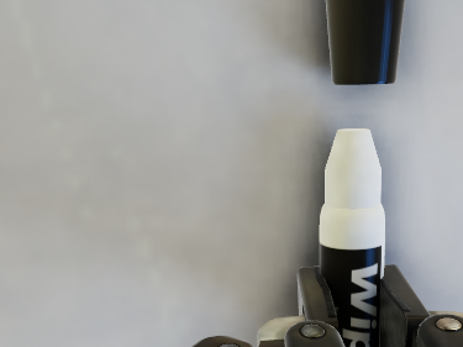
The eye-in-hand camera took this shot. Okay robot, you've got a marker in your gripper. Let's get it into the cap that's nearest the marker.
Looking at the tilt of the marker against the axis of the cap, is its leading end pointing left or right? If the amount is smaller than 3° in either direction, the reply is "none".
none
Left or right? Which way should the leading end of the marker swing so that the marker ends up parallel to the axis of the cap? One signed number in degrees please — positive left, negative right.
0
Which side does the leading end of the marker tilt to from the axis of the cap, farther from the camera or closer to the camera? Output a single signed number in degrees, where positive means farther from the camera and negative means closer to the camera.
2
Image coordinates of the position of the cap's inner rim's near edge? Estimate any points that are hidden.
(364, 83)
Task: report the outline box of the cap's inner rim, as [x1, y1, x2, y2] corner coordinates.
[333, 81, 394, 83]
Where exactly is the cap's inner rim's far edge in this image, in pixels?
(363, 81)
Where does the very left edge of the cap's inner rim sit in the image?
(333, 82)
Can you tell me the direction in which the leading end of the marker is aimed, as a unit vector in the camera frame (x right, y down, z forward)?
[-0.02, -0.95, -0.32]
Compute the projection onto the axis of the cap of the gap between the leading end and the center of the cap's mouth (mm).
11 mm
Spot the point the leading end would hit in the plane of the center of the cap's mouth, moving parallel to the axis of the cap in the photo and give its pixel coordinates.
(354, 82)
